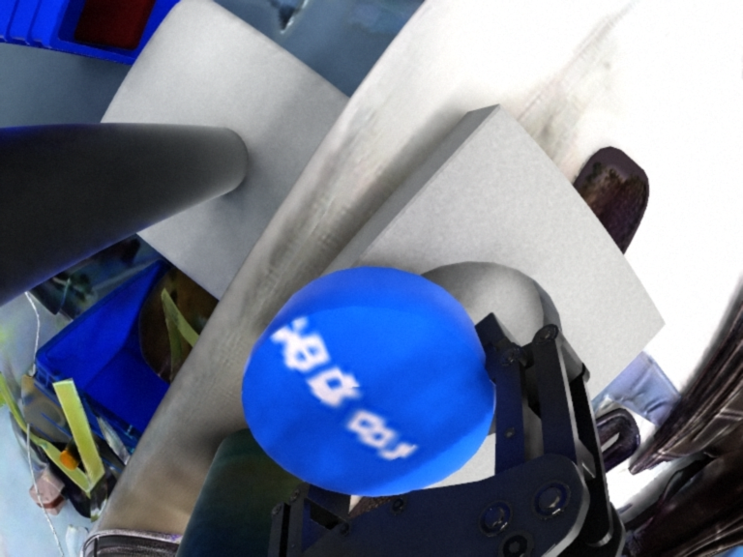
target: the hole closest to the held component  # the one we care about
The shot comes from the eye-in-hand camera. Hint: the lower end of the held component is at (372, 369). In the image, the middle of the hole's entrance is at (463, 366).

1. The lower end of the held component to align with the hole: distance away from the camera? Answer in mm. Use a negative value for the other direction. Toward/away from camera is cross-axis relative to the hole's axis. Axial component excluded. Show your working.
Leading end at (372, 369), hole at (463, 366)
Gap along the axis ≈ 3.6 mm
Pushed straight in, it lands at (372, 363)
Its miss has a component of 23.2 px towards the camera
Scale that way ≈ 2.35 px/mm
Offset = 23.2 / 2.35 = 9.9 mm
Answer: 9.9

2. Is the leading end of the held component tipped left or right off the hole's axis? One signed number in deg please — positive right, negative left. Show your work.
Leading end at (372, 369)
30 mm back along its center line: (366, 430)
If it were straight, that would be at (374, 430)
The difference has a component of 8.1 px left
At about 3.66 px/mm, that's 8.1 / 3.66 = 2.2 mm
Its tail end leans asin(2.2 / 30) = 4° that way, so its leading end points right
Answer: 4
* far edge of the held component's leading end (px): (395, 445)
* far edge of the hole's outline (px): (473, 440)
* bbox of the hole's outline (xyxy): [353, 261, 562, 444]
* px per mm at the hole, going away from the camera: 2.3
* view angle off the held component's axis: 34°
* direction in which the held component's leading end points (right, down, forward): [0.06, -0.35, 0.93]
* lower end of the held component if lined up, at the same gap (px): (465, 372)
